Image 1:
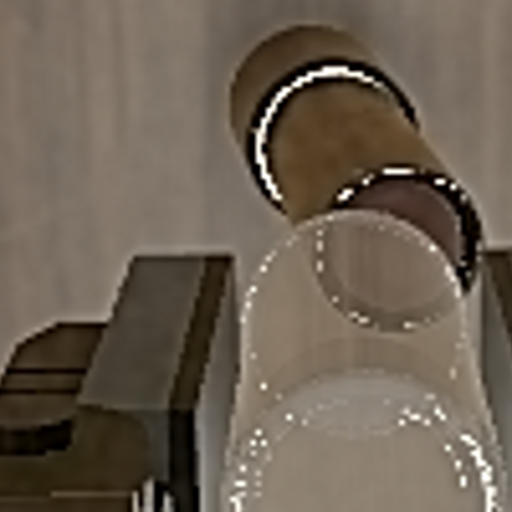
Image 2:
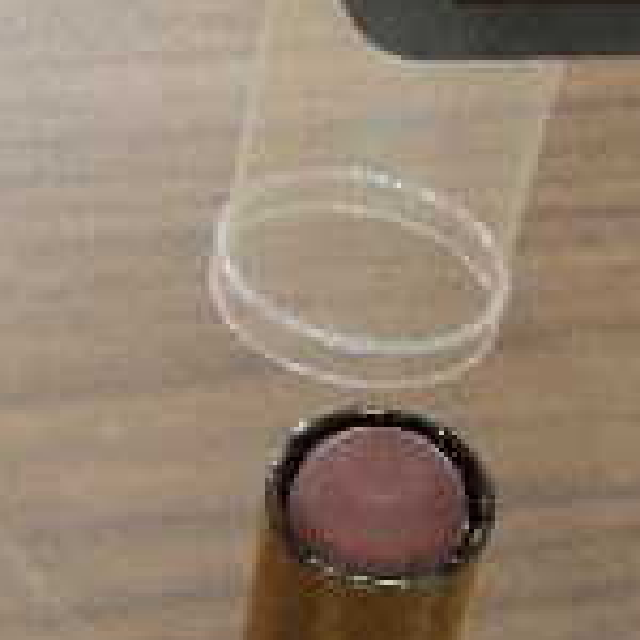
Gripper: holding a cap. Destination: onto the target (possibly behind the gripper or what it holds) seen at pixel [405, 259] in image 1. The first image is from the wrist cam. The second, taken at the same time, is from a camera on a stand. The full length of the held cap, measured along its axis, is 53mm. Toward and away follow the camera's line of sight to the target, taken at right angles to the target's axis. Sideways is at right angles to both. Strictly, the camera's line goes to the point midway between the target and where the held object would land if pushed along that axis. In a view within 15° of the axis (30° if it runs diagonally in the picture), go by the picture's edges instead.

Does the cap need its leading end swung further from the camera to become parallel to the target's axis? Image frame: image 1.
No

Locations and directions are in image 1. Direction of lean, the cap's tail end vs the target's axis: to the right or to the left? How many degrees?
Left, 5°

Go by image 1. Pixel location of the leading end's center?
(354, 319)

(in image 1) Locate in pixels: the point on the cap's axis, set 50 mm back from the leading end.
(364, 500)

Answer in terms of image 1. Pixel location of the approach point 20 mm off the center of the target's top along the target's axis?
(450, 331)

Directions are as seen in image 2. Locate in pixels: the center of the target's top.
(388, 462)

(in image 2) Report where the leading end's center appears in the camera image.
(355, 295)

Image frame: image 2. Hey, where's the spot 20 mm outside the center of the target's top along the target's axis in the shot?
(433, 242)

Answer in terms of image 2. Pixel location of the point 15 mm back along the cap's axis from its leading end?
(401, 94)

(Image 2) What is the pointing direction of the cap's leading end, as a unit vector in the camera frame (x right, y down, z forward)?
[-0.25, 0.77, 0.59]

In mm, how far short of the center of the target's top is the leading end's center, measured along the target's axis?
9 mm

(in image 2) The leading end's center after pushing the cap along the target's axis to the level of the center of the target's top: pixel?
(338, 394)

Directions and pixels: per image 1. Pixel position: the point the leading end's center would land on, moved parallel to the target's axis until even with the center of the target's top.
(337, 285)

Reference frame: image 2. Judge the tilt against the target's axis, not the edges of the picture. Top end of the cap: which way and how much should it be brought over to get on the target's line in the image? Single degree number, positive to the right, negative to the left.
-2°

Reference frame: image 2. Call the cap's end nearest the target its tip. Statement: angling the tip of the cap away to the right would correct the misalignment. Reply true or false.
true

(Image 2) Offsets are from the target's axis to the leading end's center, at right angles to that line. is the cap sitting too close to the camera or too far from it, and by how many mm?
too far from the camera, 5 mm

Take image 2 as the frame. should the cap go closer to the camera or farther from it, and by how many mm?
closer to the camera, 5 mm
